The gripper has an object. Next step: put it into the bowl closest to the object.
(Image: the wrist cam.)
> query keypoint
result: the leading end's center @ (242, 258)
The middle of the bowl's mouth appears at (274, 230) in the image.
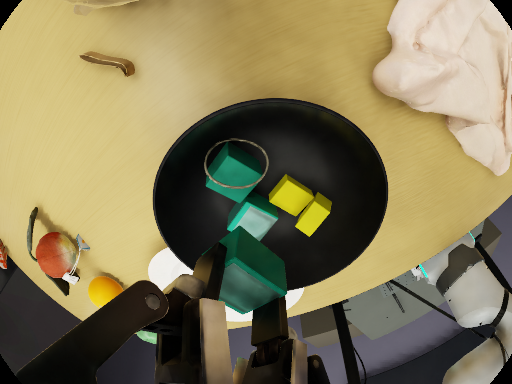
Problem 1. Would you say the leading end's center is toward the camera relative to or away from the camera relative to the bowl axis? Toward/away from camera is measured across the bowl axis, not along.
Away
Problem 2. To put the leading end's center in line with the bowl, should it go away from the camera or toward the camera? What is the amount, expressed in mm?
Toward, 7 mm
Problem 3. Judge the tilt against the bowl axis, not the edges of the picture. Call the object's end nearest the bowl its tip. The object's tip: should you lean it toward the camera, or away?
toward
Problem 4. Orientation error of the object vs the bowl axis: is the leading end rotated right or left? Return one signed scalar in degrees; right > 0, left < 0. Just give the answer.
1
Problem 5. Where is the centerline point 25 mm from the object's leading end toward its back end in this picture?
(239, 289)
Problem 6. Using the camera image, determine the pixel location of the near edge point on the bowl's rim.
(277, 102)
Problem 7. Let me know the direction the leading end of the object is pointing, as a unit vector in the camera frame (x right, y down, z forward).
[0.03, -0.45, 0.89]
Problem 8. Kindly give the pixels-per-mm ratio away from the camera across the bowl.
1.1
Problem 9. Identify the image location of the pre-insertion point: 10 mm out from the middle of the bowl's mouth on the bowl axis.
(275, 240)
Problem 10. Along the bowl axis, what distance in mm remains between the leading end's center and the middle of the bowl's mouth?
19 mm
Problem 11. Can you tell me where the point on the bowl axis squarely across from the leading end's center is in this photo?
(276, 250)
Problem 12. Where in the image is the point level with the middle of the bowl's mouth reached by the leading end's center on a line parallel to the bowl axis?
(244, 238)
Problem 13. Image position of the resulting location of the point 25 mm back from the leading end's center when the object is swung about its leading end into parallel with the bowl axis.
(241, 291)
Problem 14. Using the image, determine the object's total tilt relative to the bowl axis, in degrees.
6°
